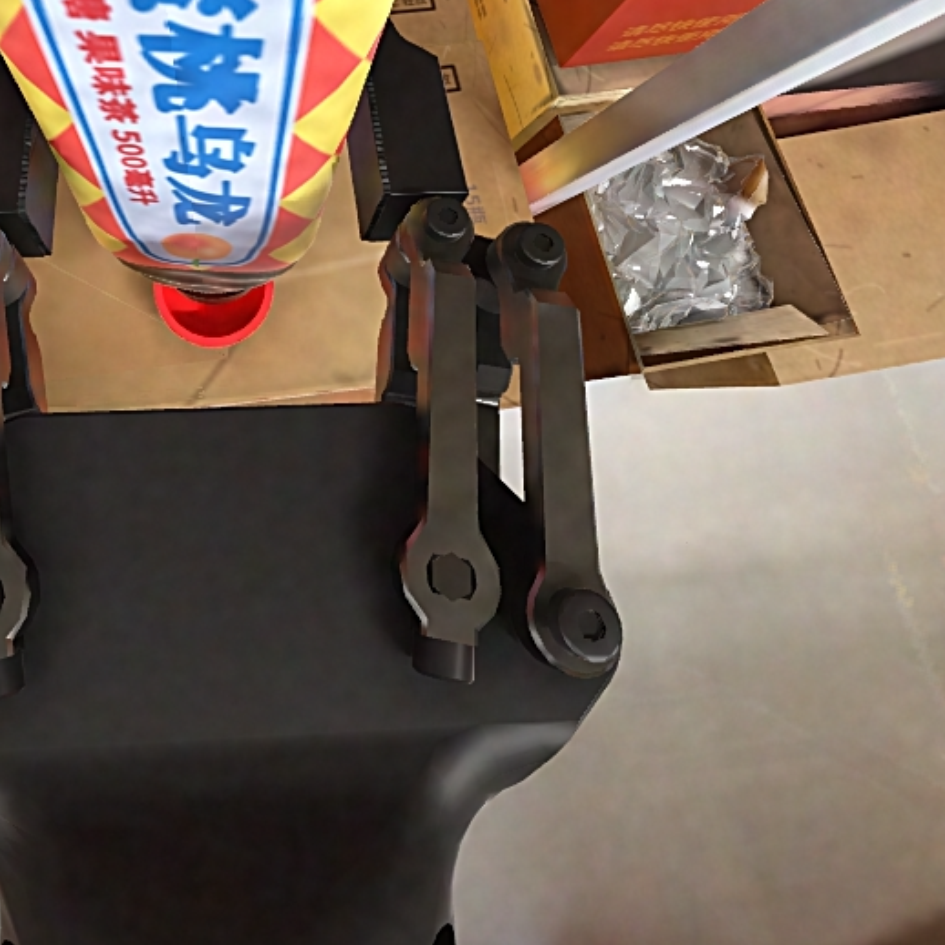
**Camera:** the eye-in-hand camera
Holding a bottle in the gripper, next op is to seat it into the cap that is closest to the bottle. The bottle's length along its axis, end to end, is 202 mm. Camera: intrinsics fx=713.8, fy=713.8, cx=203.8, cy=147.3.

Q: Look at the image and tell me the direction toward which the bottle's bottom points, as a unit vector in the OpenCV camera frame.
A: [0.03, 0.47, 0.88]
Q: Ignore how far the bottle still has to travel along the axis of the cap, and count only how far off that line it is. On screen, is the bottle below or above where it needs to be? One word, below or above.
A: above
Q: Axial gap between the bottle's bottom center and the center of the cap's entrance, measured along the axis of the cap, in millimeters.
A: Hard to tell from nearly end-on: probably 0 to 18 mm. A look from the side would settle it.
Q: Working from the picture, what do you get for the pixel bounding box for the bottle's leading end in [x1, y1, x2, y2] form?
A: [161, 205, 265, 304]
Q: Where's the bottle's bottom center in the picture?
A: [213, 253]
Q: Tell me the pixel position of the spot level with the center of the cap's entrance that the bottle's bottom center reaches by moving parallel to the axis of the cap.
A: [213, 258]
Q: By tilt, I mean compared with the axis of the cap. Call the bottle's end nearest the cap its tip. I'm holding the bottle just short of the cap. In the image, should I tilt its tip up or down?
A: Up
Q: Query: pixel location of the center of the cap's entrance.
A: [213, 284]
